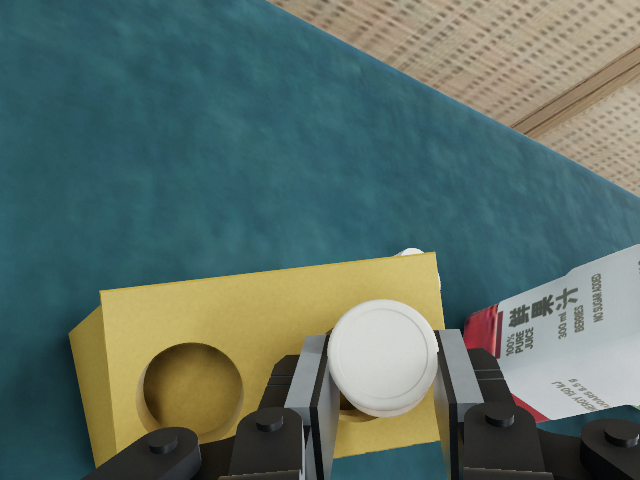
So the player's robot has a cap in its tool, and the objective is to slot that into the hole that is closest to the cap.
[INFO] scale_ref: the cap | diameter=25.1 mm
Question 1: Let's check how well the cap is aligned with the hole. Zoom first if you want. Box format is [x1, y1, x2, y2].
[220, 200, 490, 470]
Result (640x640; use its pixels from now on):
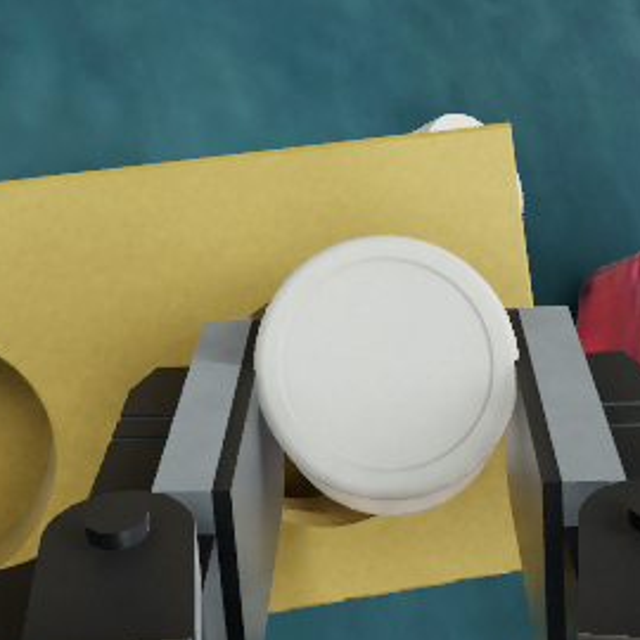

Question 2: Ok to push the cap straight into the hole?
No. Swing the cap's tail end 15.1° to the right and 15.9° toward the bottom of the picture, pivoting on its leading end. Shift the cap 4.7 mm to the left and 2.0 mm toward the bottom of the picture. Then guide it straight in.
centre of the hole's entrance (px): [328, 405]
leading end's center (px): [388, 398]
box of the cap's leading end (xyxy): [276, 287, 501, 515]
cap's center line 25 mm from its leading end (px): [385, 363]
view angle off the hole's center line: 15.3°
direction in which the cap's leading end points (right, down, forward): [0.11, 0.33, 0.94]
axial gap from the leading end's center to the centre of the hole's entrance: 9.5 mm
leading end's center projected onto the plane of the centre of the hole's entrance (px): [367, 387]
